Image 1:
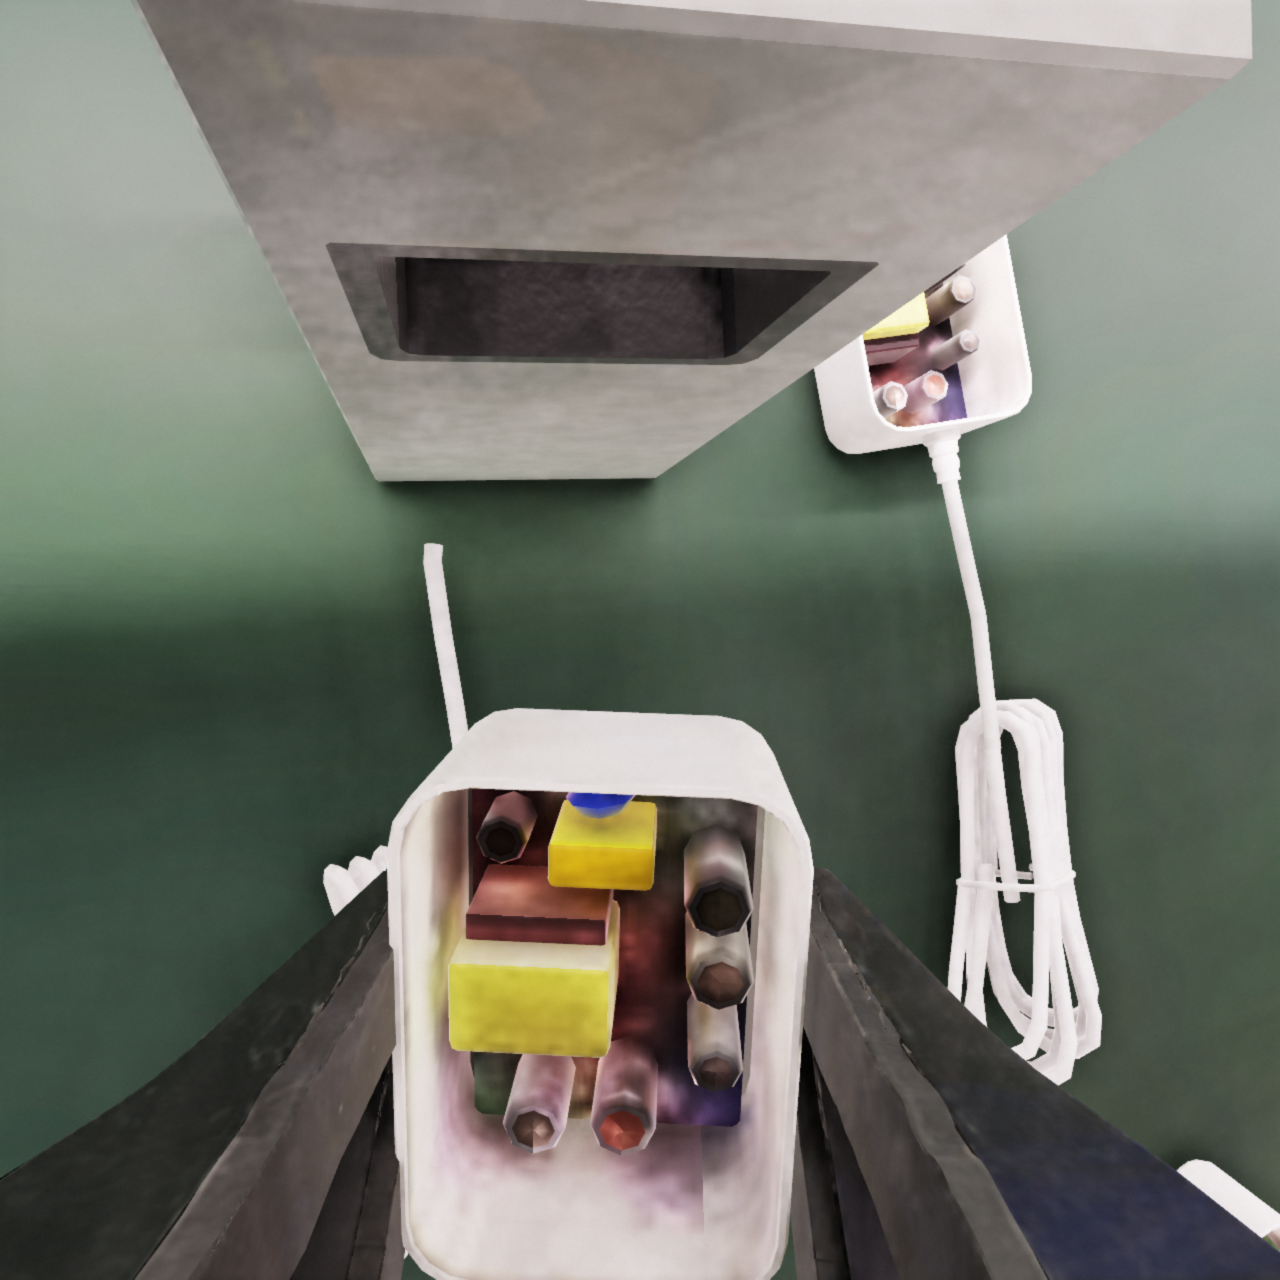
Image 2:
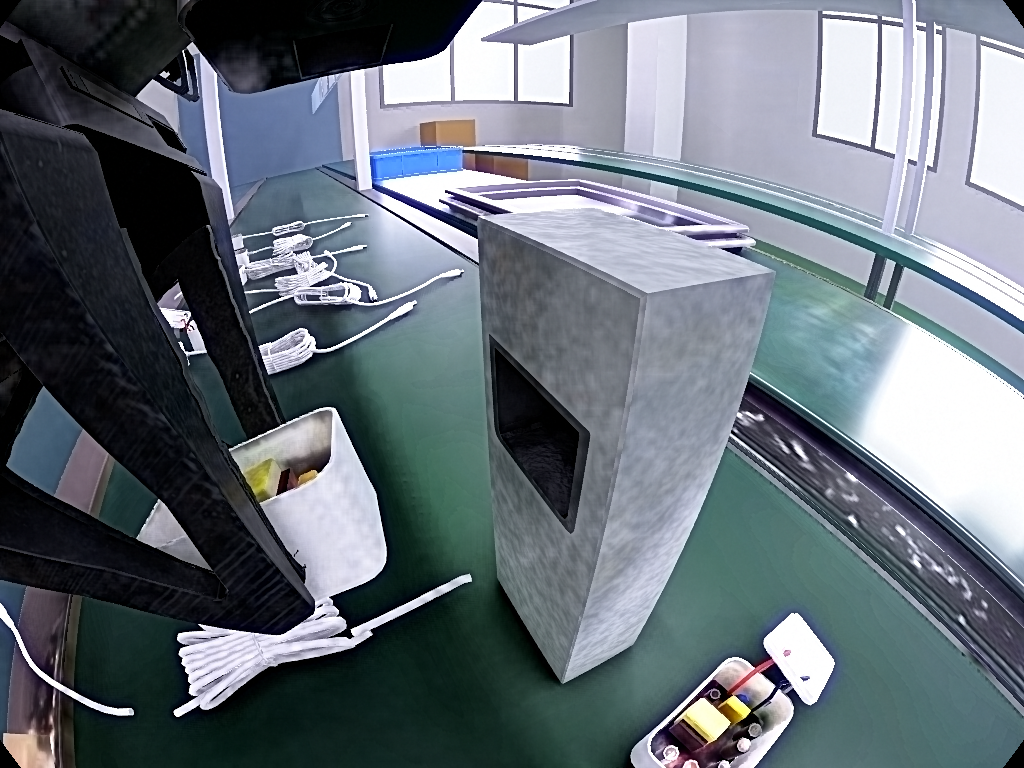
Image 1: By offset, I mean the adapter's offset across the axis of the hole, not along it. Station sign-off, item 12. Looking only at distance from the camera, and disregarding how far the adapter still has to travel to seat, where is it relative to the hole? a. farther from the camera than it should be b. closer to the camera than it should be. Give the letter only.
b
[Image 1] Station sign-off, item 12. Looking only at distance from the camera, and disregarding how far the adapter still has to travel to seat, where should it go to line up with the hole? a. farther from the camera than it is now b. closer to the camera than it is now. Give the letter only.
a
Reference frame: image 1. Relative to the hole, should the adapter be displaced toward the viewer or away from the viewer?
Away from the viewer
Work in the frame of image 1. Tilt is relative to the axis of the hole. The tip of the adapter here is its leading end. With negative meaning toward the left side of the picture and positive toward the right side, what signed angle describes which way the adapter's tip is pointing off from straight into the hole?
+4°
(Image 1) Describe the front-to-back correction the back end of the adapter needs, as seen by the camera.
Leaning toward the camera
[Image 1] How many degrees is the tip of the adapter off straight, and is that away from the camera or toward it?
10°, toward the camera
